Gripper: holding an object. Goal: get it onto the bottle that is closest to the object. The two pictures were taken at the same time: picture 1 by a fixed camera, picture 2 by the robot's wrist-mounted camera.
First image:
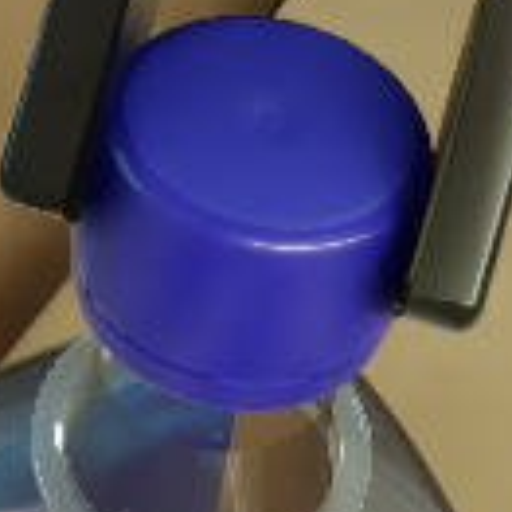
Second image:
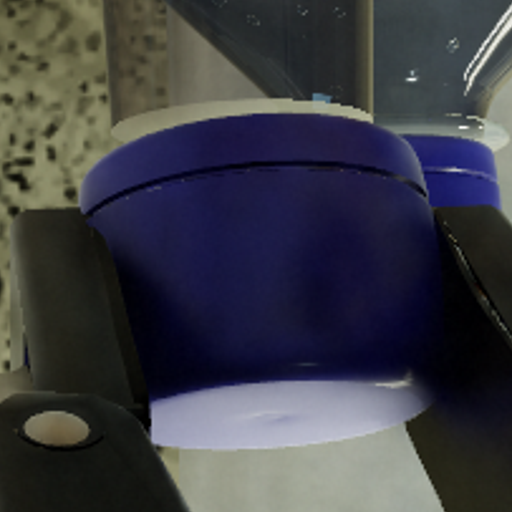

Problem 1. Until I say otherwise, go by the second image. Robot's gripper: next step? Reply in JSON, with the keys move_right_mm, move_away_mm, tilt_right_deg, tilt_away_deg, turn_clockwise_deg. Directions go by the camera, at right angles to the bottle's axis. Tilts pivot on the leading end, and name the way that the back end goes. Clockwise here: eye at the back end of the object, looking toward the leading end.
{"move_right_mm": -0.3, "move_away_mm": 2.7, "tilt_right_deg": -3, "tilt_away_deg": 9, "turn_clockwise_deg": 0}
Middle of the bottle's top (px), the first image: [220, 343]
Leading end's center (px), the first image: [230, 291]
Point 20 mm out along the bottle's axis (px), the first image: [241, 219]
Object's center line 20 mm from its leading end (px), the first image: [267, 135]
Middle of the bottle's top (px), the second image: [240, 128]
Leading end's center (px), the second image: [245, 172]
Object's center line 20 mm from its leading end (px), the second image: [265, 396]
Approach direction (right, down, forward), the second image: [-0.01, -0.99, 0.14]
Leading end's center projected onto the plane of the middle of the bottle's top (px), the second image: [243, 122]
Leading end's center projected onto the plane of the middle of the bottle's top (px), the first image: [225, 318]
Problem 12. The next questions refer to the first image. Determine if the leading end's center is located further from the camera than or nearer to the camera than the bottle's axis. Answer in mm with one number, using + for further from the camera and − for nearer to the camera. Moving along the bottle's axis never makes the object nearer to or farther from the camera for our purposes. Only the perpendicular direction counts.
2.7
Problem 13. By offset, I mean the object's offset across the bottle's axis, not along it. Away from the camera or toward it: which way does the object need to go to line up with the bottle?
toward
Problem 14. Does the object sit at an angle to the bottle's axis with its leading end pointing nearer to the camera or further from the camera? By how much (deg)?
Nearer, 10°
